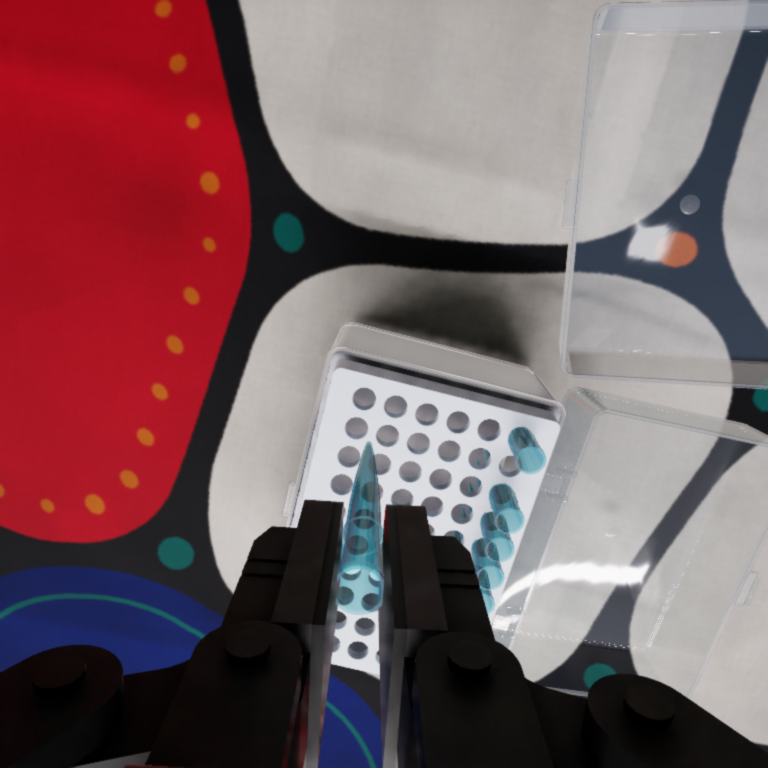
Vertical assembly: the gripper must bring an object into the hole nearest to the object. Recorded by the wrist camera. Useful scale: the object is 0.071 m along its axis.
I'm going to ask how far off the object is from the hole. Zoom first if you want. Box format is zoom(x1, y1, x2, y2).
zoom(310, 380, 460, 530)
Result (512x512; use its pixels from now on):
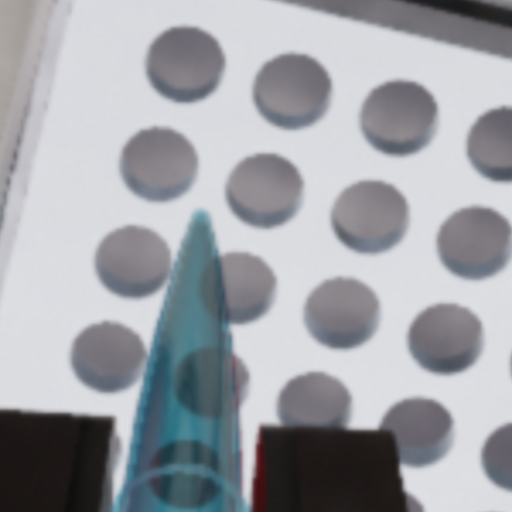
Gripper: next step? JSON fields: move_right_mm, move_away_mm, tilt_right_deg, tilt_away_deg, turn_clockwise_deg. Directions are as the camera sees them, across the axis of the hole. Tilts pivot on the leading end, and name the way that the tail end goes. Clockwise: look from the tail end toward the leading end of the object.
{"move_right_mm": -3.0, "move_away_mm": 1.7, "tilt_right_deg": -1, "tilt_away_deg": 2, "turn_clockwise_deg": 0}
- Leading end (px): [201, 217]
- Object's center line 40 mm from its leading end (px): [186, 439]
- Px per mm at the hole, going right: 10.5
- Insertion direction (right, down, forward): [0.02, -0.29, 0.96]
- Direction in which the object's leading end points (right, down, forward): [0.00, -0.25, 0.97]
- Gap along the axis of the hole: 42 mm
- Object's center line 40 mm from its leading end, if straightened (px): [174, 463]
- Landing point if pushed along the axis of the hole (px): [218, 50]
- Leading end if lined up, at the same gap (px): [160, 233]
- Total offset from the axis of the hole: 3 mm
